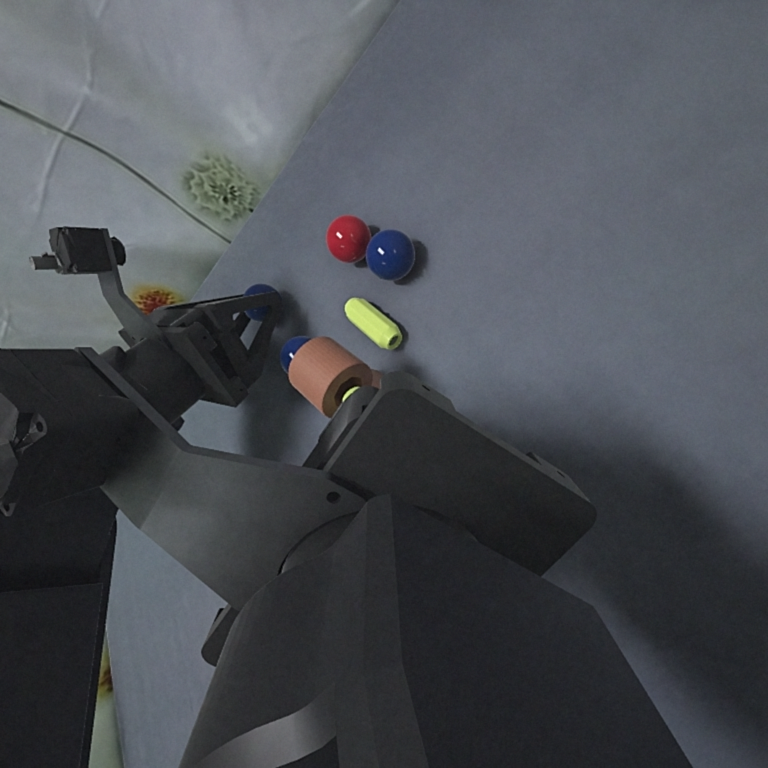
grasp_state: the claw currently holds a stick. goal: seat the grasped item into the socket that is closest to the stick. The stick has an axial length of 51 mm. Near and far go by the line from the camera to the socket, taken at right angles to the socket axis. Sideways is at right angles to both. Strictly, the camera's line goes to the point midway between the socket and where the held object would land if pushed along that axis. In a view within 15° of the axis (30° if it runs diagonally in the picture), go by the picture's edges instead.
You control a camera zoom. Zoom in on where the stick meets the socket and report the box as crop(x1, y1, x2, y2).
crop(300, 350, 400, 450)
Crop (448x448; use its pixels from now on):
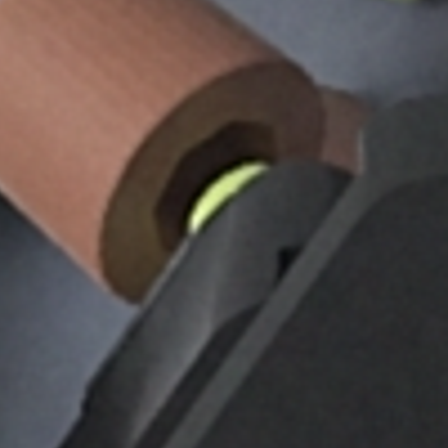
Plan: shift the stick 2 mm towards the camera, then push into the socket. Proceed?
Not yet. That move goes the wrong way. Swing the stick's back end 6° up in the image, pivoting on its leading end. Move the stick 2 mm away from the camera. Then slide it straight in.
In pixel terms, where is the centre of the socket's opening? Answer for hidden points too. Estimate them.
(217, 188)
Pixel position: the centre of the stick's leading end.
(236, 207)
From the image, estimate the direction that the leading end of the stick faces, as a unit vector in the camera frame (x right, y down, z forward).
[-0.59, -0.59, 0.54]
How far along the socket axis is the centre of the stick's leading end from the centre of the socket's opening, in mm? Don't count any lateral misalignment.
5 mm
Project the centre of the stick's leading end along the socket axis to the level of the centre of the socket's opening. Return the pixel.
(210, 185)
